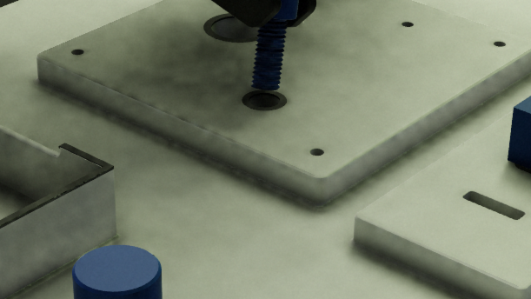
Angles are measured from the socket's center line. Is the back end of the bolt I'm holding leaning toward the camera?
No.

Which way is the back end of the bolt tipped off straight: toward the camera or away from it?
The back end is tipped away from the camera.

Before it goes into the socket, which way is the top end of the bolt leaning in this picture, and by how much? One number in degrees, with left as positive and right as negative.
-5.9°

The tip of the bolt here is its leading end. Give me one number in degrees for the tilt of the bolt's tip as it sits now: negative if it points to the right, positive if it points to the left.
+5.9°

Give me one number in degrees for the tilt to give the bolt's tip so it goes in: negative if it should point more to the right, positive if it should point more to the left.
-5.9°
